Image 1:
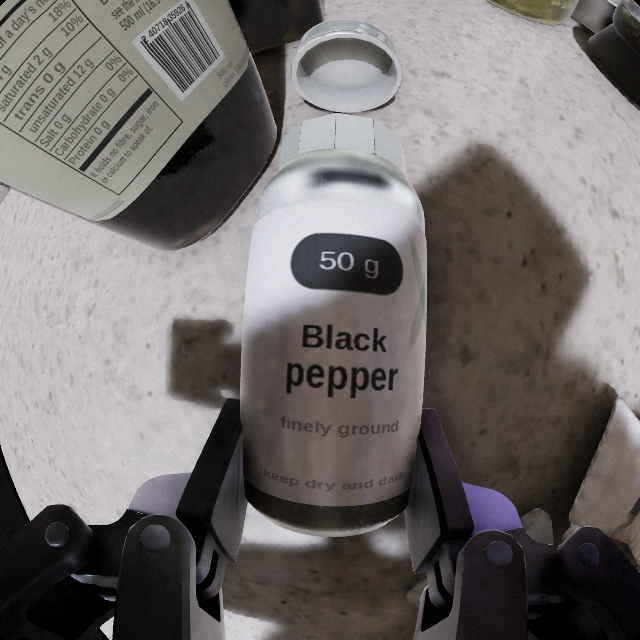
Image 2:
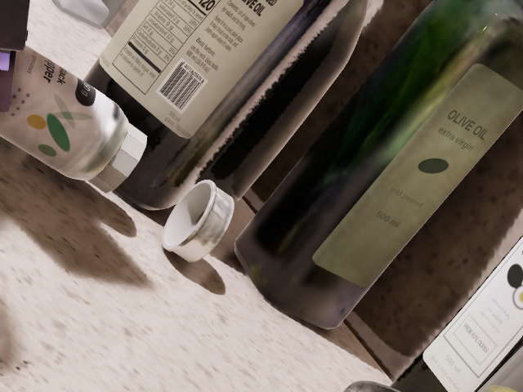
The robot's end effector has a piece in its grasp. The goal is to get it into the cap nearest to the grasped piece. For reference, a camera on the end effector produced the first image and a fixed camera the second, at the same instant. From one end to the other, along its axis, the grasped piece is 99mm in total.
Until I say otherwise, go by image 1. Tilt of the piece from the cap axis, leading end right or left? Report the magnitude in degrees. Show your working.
Leading end at (342, 156)
50 mm back along its center line: (336, 322)
If it were straight, that would be at (341, 323)
The difference has a component of 5.2 px left
At about 4.06 px/mm, that's 5.2 / 4.06 = 1.3 mm
Its tail end leans asin(1.3 / 50) = 1° that way, so its leading end points right
Final answer: Right, 1°
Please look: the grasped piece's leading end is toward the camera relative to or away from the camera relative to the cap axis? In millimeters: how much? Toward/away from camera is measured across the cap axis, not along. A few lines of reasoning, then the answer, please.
Image 1: leading end at (342, 156), cap at (346, 76)
Image 2: leading end at (124, 163), cap at (187, 214)
Let g be the gap along the axis, d the offset away from image 1's camera, and s the offset to the right in image 1
s ≈ -1.9 mm
In image 1 it looks 24.6 mm out along the axis: 0.6 g + 0.8 d + 0.01 s = 24.6
In image 2 it looks 41.4 mm out along the axis: 0.93 g + 0.12 d - 0.35 s = 41.4
Solving: g = 44.1 mm, d = -2.3 mm
Final answer: Toward, 2.3 mm
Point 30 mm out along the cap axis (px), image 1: (348, 128)
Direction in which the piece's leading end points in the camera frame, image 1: [0.06, -0.99, 0.14]
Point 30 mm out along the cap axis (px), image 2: (143, 182)
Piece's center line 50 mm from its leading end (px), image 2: (46, 107)
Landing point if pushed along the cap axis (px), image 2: (190, 209)
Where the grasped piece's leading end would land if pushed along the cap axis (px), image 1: (341, 72)
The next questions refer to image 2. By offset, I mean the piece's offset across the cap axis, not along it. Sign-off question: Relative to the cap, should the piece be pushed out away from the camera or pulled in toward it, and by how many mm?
In toward the camera, 1.1 mm
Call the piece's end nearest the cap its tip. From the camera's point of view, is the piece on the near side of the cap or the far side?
The far side.
